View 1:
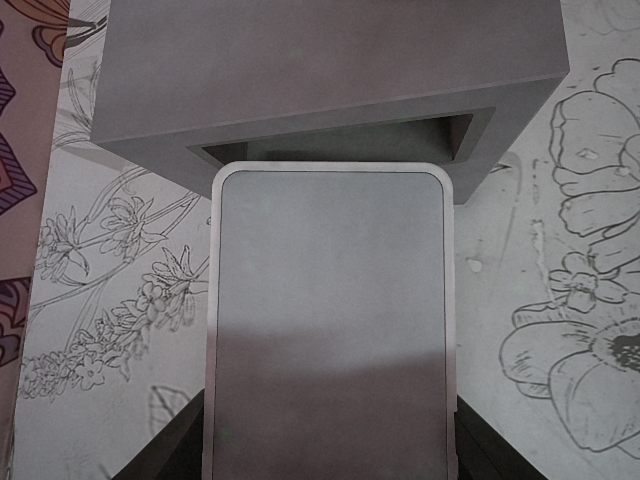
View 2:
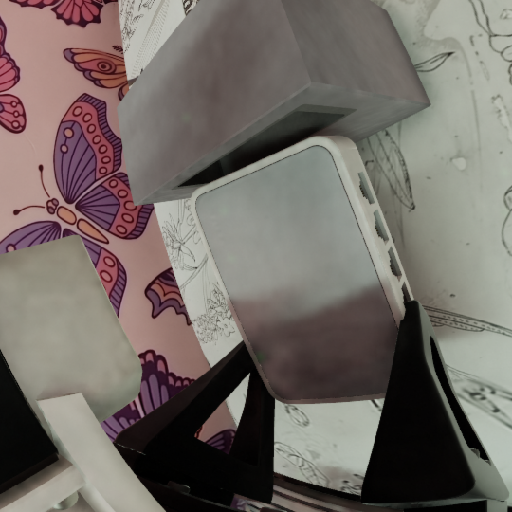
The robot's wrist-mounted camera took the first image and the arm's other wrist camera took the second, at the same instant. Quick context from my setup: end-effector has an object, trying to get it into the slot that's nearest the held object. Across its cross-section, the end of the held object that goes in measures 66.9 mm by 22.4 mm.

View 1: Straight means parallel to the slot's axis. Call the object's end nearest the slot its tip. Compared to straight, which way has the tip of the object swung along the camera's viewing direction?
Toward the camera

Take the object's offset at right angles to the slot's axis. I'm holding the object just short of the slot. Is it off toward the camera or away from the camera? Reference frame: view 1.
It's off away from the camera.

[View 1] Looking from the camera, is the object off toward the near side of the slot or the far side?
Far side
